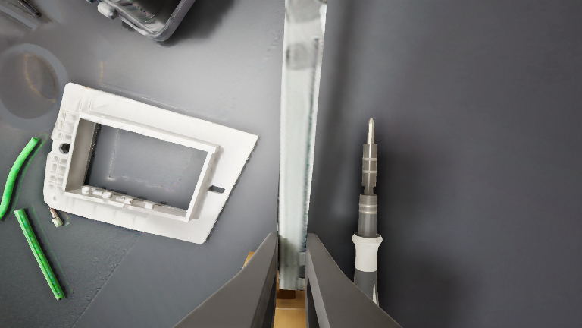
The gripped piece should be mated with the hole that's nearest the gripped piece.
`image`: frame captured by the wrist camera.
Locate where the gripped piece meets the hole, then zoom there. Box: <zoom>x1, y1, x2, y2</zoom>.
<zoom>220, 160, 380, 320</zoom>
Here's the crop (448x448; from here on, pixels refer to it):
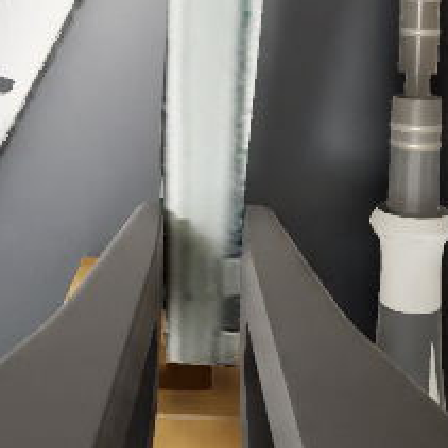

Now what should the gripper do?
Swing the gripped piece's tail end 19° away from the camera, pivoting on its leading end. Move the gripped piece 4.5 mm left and 2.4 mm away from the camera. Then guide it straight in.

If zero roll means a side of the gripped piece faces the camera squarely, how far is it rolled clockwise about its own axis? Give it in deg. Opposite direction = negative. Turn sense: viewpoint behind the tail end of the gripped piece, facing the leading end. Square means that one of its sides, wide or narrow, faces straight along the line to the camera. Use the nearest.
+1
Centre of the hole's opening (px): (170, 366)
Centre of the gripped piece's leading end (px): (202, 337)
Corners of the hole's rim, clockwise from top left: (133, 343), (213, 346), (213, 391), (124, 388)
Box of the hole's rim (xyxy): [124, 343, 213, 391]
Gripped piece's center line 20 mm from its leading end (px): (206, 223)
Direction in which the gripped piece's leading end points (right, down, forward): [-0.03, 0.92, 0.39]
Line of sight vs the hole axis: 64°
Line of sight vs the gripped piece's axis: 47°
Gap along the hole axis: 5.6 mm
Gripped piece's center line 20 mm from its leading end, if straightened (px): (207, 202)
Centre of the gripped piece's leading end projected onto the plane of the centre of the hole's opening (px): (201, 375)
